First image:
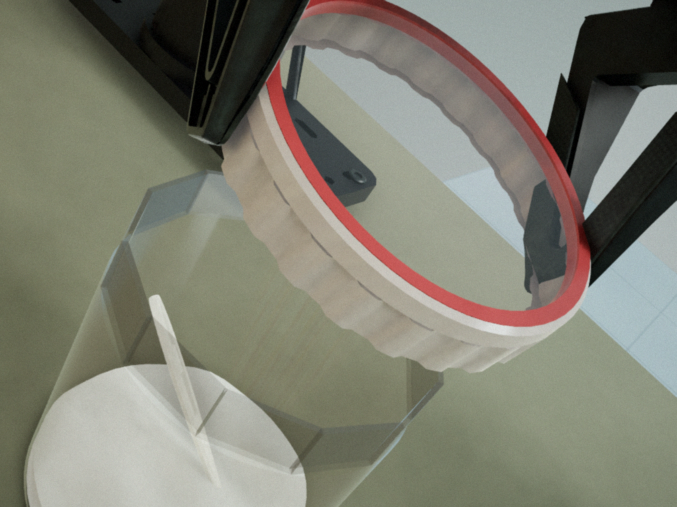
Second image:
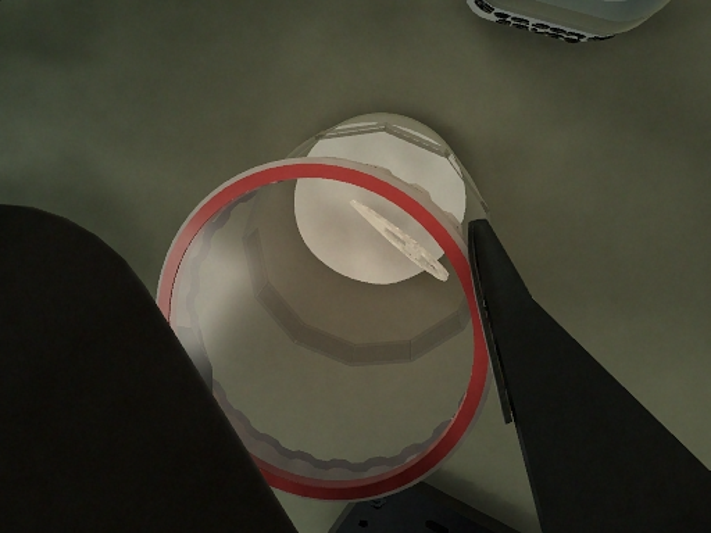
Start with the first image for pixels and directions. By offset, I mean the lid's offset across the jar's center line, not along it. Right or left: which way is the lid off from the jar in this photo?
It's off to the right.

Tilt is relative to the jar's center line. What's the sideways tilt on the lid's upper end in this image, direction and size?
Right, 10°

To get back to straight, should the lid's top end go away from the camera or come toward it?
Away

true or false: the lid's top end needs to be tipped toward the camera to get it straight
false

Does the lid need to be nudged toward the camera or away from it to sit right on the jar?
Toward it

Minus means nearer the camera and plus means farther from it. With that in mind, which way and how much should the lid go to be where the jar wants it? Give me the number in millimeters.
-10.2 mm
